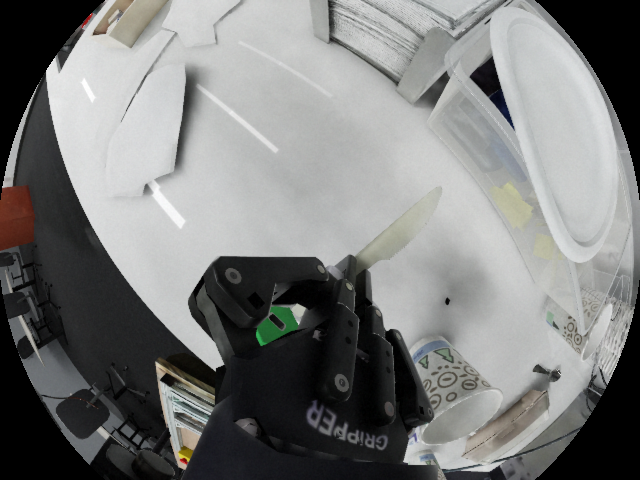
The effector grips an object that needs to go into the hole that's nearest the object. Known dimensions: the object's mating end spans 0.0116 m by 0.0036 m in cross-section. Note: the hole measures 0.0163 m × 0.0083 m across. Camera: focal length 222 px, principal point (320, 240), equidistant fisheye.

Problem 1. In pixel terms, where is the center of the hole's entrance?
(276, 321)
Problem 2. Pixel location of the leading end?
(295, 313)
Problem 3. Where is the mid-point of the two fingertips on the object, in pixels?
(349, 272)
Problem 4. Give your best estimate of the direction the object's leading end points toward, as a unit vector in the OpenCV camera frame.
[-0.68, 0.63, 0.38]
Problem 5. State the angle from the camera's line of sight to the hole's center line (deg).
46
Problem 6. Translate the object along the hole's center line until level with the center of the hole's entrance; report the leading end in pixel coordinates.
(282, 322)
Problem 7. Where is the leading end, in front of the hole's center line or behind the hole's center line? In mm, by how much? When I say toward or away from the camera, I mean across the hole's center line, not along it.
5 mm behind
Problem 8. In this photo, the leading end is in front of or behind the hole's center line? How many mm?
5 mm behind
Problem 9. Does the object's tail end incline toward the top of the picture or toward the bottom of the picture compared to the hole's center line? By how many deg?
1 degree down
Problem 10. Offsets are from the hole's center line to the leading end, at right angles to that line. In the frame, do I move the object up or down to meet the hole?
up
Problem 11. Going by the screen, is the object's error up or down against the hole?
The error is down on the screen.
